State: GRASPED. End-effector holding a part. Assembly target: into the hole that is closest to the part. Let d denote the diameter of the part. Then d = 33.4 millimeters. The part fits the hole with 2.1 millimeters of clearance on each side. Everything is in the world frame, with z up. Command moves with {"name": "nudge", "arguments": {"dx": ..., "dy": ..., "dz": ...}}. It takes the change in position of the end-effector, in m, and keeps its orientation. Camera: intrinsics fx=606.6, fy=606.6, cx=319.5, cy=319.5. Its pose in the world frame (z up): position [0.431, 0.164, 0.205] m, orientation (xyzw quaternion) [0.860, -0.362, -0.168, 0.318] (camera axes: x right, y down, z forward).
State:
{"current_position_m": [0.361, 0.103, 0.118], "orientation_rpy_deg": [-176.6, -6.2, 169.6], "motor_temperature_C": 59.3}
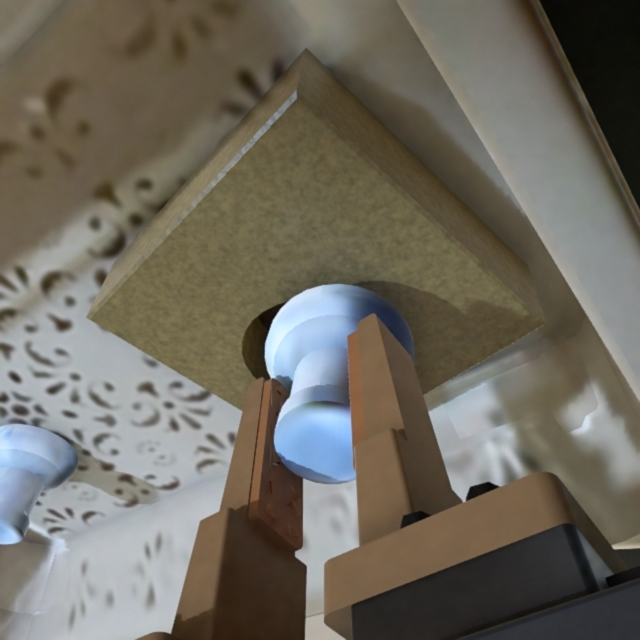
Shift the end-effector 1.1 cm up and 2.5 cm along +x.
{"name": "nudge", "arguments": {"dx": 0.025, "dy": 0.000, "dz": 0.011}}
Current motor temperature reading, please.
59.3 C
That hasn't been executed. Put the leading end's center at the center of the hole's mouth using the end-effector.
{"name": "nudge", "arguments": {"dx": -0.015, "dy": -0.004, "dz": -0.012}}
